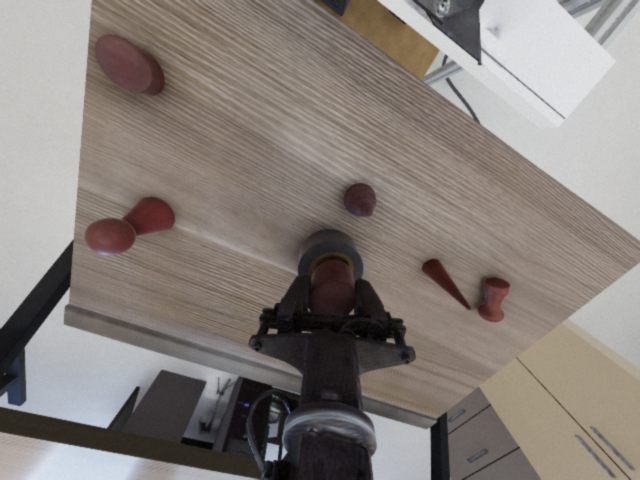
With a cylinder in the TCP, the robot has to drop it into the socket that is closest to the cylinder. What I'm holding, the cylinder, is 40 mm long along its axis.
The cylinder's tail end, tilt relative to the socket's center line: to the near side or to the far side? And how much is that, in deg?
8° to the near side

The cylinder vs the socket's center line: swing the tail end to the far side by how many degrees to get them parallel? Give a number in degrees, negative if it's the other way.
8

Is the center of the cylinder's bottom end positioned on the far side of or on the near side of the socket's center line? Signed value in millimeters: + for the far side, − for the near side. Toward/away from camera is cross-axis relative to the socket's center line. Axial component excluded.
-4.5

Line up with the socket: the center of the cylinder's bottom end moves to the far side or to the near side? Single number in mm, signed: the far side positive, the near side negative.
4.5

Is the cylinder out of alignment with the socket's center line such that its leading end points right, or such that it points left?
right

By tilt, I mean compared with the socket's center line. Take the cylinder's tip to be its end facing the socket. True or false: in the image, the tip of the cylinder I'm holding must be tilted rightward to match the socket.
False

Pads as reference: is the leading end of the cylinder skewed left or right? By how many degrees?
0°

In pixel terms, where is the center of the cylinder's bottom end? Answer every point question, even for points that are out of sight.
(332, 277)

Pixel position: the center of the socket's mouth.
(330, 271)

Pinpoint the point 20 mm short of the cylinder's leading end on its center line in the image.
(332, 288)

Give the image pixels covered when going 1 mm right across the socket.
0.9

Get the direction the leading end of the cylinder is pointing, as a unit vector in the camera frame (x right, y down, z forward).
[0.05, -0.31, 0.95]

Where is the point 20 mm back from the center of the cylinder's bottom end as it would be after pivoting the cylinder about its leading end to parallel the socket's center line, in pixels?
(333, 290)

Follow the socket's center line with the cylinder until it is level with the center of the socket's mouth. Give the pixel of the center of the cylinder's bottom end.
(330, 267)

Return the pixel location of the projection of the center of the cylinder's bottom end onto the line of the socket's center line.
(332, 281)
